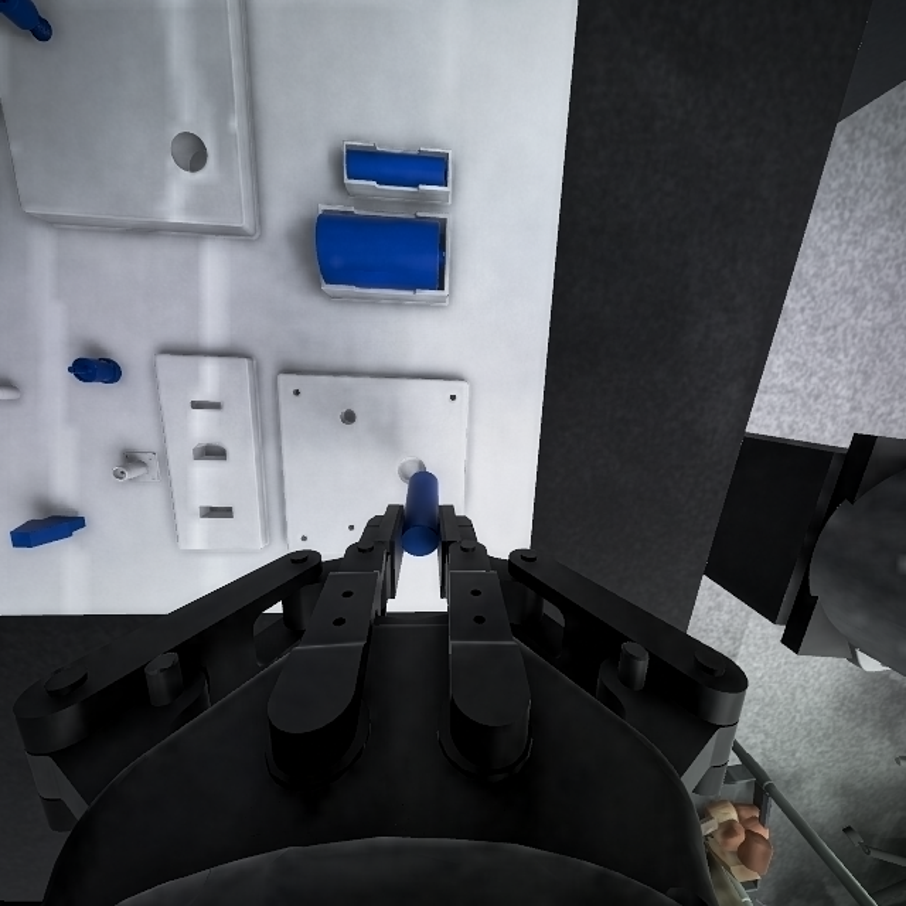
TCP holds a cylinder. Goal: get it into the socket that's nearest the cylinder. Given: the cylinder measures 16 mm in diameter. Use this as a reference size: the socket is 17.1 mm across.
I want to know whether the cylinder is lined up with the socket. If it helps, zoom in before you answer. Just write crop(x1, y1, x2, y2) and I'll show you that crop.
crop(320, 420, 470, 570)
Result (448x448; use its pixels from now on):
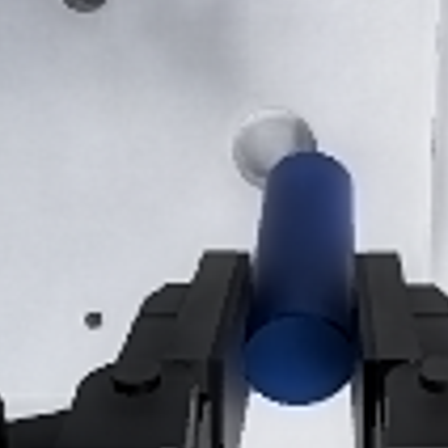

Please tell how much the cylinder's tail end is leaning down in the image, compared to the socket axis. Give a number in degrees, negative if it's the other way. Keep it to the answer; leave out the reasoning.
+12

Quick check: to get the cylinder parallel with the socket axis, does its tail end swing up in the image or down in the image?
up

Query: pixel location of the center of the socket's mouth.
(274, 151)

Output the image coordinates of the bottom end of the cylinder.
(309, 189)

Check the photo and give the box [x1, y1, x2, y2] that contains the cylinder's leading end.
[264, 149, 353, 227]

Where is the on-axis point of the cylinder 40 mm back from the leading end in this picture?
(300, 322)

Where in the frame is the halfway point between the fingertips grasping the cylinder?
(299, 333)

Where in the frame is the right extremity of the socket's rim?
(316, 150)

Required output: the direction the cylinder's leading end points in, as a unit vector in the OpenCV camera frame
[-0.05, -0.40, 0.92]

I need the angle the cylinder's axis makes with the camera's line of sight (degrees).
29 degrees

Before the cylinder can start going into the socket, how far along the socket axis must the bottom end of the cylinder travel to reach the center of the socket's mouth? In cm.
Unclear when looking along the axis: probably 2.40 to 4.60 cm. A look from the side would settle it.

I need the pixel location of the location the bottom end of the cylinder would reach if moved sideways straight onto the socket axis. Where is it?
(266, 189)

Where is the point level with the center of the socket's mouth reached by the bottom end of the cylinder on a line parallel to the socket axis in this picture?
(311, 150)

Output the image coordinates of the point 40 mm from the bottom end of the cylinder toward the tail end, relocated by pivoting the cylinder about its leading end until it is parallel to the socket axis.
(304, 270)

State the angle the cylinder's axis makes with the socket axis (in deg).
12 degrees

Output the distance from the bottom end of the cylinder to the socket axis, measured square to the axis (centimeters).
0.77 cm
